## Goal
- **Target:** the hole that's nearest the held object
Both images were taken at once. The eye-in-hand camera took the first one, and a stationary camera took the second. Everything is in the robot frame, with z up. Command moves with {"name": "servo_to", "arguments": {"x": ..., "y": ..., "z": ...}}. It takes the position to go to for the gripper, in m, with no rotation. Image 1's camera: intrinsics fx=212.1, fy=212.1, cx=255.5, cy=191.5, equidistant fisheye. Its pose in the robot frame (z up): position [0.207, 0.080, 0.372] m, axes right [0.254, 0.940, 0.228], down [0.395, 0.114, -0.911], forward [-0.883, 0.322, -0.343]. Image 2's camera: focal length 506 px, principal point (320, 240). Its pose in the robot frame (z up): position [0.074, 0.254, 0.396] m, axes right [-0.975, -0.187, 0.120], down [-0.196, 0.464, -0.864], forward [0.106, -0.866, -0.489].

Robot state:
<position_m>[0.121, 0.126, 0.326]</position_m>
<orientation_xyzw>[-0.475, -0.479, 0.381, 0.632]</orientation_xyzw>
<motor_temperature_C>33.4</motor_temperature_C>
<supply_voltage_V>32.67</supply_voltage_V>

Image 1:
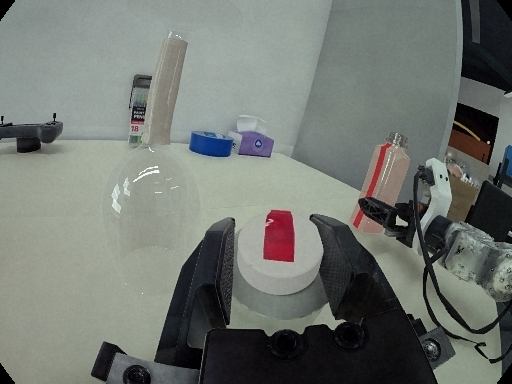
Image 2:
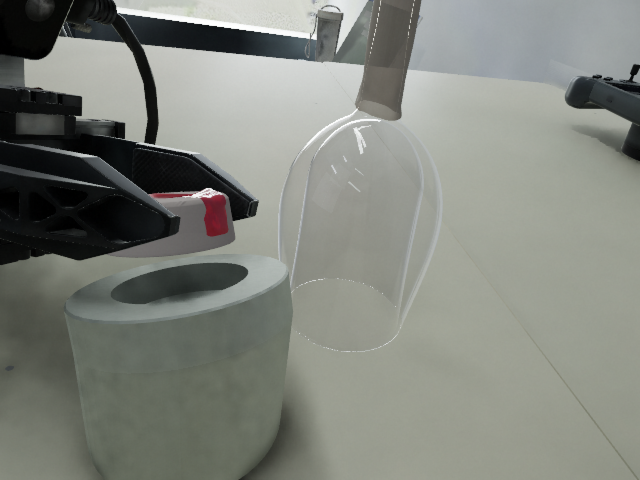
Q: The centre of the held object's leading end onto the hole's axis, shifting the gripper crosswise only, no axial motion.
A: {"name": "servo_to", "arguments": {"x": 0.117, "y": 0.130, "z": 0.328}}
